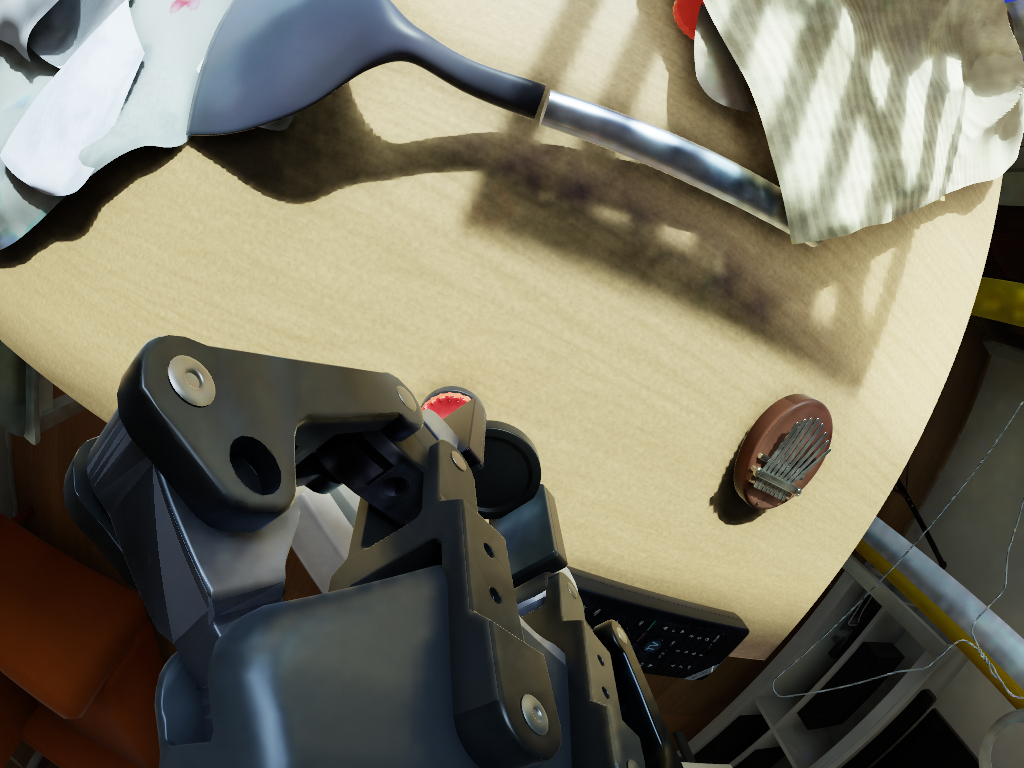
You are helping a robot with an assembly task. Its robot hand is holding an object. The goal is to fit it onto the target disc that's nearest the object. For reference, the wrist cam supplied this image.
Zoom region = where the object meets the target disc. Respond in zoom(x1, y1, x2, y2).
zoom(310, 260, 580, 530)
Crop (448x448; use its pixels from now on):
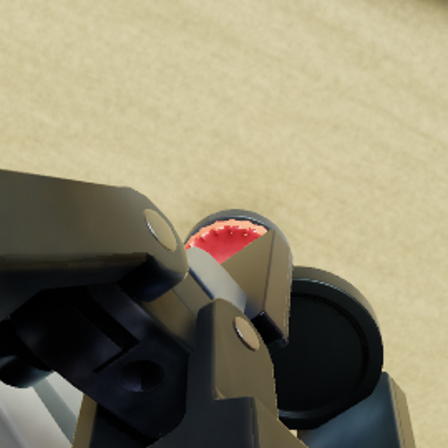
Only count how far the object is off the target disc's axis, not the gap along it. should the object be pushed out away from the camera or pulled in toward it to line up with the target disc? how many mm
pushed out away from the camera, 10 mm
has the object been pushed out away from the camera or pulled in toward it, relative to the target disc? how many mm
pulled in toward the camera, 10 mm
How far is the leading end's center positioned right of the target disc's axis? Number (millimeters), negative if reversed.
14
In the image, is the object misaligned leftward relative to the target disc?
No
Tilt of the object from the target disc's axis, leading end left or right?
Right
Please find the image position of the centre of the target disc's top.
[233, 283]
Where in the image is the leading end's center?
[297, 342]
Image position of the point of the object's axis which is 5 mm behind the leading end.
[296, 355]
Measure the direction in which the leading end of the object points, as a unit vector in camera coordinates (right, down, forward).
[-0.02, -0.28, 0.96]
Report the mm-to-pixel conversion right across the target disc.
3.8
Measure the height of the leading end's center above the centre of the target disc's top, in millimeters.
57 mm
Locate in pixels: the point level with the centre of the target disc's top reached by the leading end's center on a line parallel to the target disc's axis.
[288, 247]
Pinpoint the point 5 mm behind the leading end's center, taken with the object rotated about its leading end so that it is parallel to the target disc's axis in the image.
[298, 354]
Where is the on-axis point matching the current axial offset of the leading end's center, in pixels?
[222, 388]
